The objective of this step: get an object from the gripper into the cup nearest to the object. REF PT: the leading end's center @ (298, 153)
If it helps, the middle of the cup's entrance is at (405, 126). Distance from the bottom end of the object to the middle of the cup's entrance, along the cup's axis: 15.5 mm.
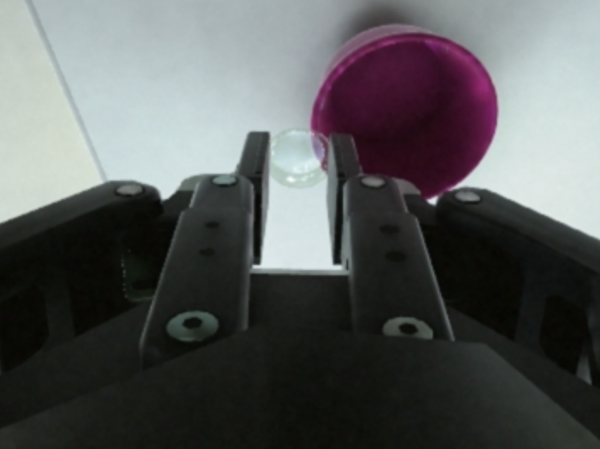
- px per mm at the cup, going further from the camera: 2.9
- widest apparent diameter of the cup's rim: 180 px
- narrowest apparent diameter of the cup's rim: 154 px
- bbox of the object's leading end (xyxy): [265, 124, 332, 179]
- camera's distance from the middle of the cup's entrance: 19.0 cm
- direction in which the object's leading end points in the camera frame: [-0.03, -0.58, 0.81]

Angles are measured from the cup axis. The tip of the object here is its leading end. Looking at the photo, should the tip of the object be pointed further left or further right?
It should be pointed further left.

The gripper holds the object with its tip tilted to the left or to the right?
The tip is tilted to the right.
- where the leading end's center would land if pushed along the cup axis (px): (295, 128)

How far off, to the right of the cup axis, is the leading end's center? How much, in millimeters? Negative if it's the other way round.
-32.0

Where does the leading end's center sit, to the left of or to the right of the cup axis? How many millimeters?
32.0 mm left

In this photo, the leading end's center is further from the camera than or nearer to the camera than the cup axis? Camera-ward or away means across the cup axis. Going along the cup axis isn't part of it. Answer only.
nearer
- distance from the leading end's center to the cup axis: 33.6 mm
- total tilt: 7 deg
